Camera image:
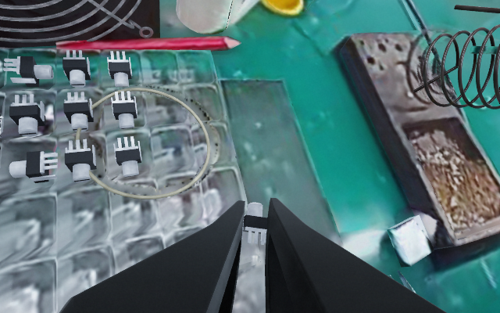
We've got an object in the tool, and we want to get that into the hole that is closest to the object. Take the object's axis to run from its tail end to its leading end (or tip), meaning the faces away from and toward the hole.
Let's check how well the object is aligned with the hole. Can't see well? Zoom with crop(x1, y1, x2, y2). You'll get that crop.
crop(160, 170, 300, 310)
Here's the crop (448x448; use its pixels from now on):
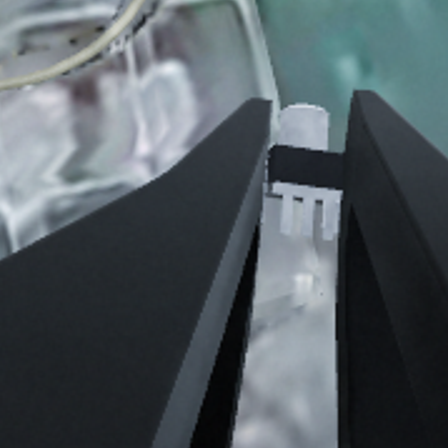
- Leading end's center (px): (290, 182)
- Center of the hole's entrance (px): (237, 222)
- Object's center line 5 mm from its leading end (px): (301, 175)
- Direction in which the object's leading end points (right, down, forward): [-0.27, 0.40, 0.87]
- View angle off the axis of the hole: 15 degrees
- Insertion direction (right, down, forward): [-0.27, 0.41, 0.87]
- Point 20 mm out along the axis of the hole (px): (275, 195)
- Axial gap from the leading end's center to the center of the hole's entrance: 9 mm
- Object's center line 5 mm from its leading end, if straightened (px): (301, 174)
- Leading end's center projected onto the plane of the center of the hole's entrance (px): (272, 195)

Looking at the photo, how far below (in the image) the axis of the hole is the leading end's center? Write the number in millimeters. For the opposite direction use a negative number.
-4

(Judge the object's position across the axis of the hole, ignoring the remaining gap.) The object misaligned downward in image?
No

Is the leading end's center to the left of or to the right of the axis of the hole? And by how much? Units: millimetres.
Right, 5 mm

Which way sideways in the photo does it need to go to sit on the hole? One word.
left
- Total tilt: 1 degree
